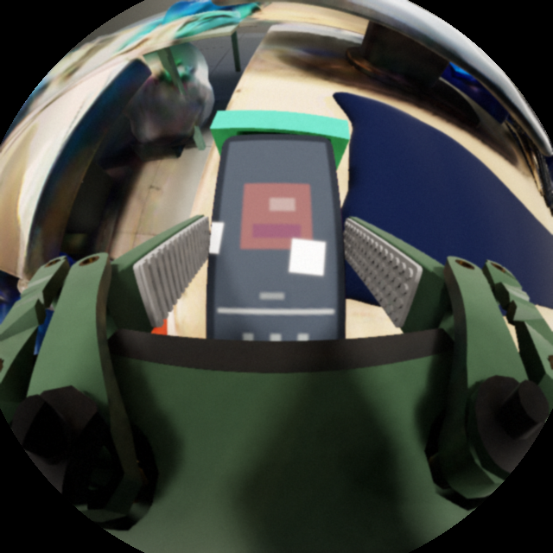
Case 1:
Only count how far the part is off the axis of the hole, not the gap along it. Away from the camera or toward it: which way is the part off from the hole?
toward
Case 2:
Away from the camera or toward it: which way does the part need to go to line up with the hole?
away
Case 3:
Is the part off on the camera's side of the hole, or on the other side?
the camera's side
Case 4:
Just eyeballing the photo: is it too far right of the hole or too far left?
It's too far left.
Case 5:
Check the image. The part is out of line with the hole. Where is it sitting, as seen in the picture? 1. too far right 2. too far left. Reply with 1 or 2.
2
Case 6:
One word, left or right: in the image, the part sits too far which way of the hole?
left
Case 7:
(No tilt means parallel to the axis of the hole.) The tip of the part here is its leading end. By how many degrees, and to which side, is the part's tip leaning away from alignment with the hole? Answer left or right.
6.0 degrees, left
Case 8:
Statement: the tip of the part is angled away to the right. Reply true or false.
false
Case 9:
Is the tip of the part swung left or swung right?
It's swung left.
